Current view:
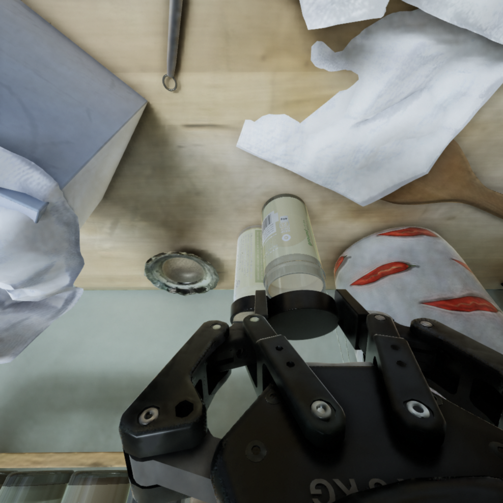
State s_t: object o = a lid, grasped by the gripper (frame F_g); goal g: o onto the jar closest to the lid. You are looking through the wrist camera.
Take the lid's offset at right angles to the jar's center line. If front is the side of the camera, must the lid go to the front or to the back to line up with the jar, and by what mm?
To the back, 3.8 mm.

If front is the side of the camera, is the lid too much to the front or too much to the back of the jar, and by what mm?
Too much to the front, 3.8 mm.

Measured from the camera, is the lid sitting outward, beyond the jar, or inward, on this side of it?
Inward
